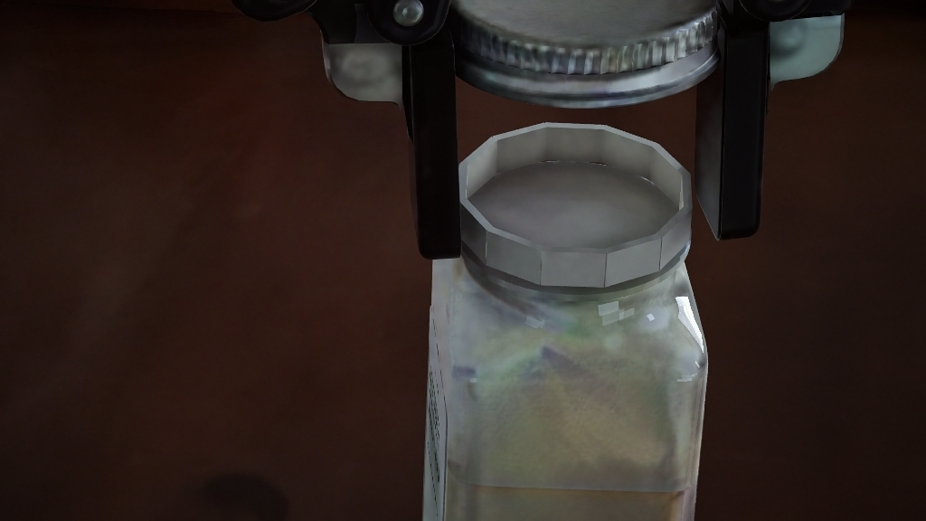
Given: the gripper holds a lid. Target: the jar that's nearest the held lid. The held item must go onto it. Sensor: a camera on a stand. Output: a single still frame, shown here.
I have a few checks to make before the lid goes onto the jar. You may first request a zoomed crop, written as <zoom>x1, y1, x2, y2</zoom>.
<zoom>280, 0, 690, 410</zoom>
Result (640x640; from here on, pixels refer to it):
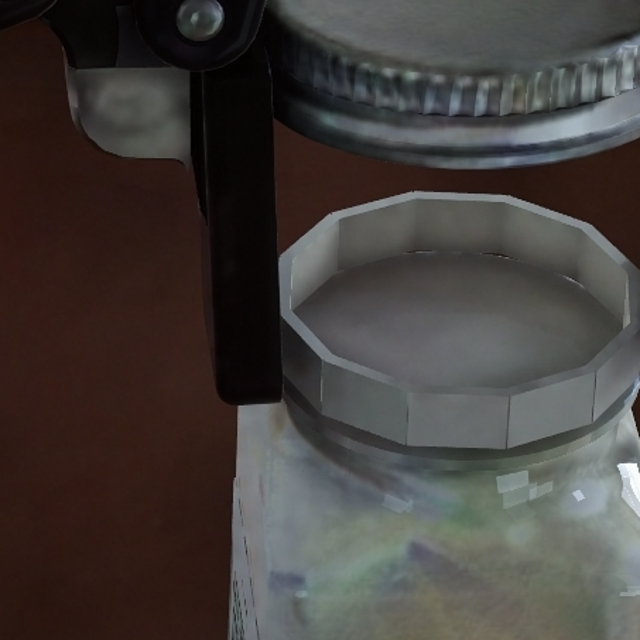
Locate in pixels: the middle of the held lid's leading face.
(468, 72)
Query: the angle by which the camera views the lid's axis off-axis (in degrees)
64°
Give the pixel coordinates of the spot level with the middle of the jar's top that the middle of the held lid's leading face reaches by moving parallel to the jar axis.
(456, 290)
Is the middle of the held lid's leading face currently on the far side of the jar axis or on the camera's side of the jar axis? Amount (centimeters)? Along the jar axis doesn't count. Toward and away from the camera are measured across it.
0.0 cm
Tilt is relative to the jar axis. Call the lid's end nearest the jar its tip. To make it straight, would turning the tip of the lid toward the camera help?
No
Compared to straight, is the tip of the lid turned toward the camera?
Yes
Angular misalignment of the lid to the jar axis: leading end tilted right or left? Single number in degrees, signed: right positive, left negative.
1
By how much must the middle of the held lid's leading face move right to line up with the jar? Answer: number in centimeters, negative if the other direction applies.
0.0
